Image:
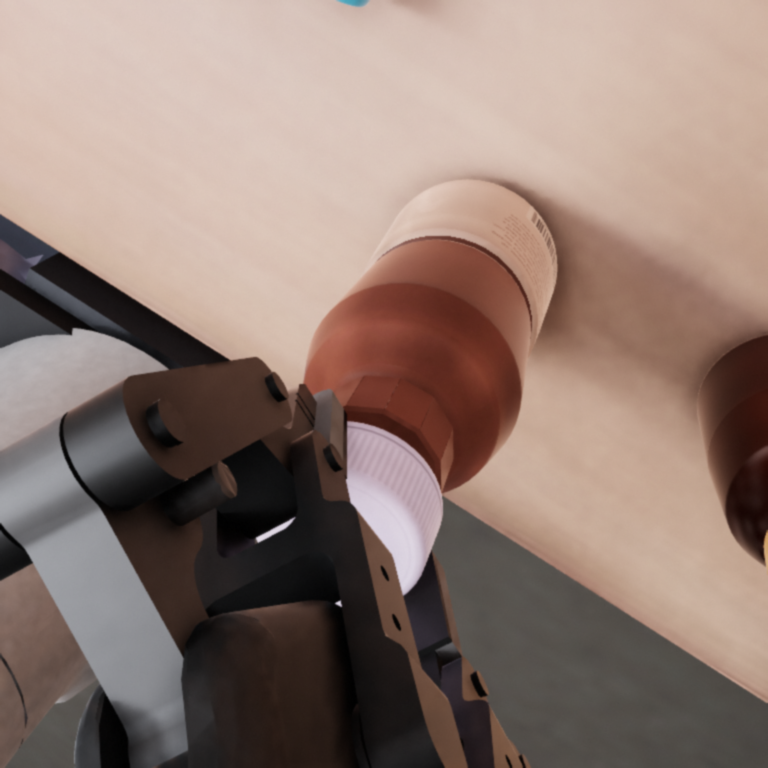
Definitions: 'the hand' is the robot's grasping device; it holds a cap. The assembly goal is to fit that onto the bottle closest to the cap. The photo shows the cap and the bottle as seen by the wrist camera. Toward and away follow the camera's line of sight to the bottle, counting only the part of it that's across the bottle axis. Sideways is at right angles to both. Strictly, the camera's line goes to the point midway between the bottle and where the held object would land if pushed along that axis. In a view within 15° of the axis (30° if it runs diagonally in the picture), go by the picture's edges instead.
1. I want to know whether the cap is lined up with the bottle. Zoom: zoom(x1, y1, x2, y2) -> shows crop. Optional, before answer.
zoom(220, 380, 540, 700)
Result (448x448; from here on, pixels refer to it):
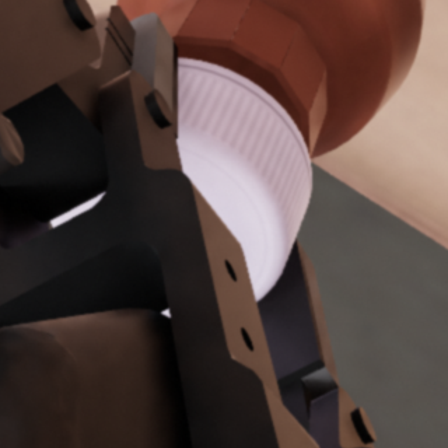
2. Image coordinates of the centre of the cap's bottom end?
[195, 156]
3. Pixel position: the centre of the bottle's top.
[209, 126]
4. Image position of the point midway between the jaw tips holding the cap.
[182, 179]
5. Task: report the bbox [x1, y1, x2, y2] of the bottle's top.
[113, 35, 310, 210]
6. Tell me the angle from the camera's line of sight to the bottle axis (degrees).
38
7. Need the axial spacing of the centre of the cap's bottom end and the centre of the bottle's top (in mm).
2.1
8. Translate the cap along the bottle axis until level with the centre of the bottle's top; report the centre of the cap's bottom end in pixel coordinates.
[199, 149]
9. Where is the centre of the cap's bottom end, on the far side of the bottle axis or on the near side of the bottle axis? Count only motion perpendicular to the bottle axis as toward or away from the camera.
Far side
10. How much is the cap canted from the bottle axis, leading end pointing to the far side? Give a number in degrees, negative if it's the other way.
-1
